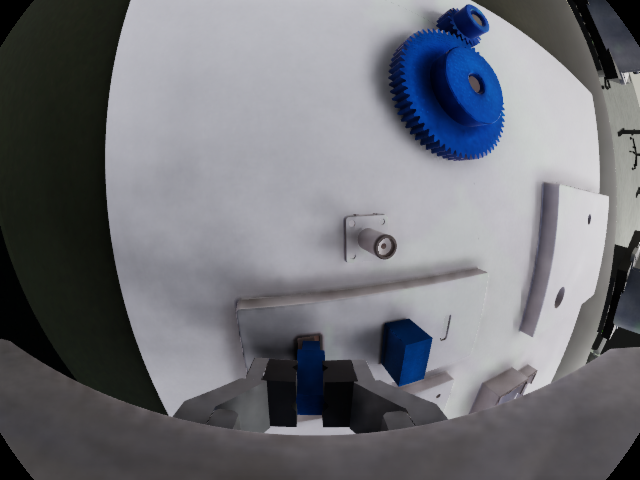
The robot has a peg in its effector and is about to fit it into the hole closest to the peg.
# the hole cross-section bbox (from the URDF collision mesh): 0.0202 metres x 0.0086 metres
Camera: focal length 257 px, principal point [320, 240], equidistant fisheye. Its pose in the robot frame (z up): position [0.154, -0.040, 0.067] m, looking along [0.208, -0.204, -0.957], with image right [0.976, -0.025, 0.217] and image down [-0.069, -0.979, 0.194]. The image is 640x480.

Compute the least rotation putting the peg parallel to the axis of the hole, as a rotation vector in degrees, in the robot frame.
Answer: [3, 11, 0]

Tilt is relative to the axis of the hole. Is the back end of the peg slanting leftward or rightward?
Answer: It slants leftward.

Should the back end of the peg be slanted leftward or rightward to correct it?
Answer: It should be slanted rightward.

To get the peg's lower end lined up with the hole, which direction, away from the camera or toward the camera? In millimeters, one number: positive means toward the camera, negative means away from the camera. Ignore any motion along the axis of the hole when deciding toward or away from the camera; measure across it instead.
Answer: 0.1

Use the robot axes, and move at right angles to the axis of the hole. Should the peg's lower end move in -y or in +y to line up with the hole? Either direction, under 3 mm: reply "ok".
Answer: ok

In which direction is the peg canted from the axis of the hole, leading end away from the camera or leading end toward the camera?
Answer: Away

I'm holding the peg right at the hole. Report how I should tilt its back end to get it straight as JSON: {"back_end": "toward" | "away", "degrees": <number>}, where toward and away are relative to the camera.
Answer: {"back_end": "away", "degrees": 6}

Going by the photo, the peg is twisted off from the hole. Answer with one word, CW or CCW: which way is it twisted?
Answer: CW

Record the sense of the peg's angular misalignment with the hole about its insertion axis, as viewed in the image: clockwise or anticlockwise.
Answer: clockwise
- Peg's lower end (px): [311, 359]
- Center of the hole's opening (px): [309, 357]
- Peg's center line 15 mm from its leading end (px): [311, 383]
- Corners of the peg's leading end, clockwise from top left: [302, 340], [319, 340], [318, 376], [303, 376]
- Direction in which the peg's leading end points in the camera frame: [-0.03, -0.14, 0.99]
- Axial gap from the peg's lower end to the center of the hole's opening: 1.2 mm
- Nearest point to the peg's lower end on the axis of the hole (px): [310, 359]
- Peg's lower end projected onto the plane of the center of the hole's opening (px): [310, 357]
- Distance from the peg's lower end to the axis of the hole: 0.3 mm
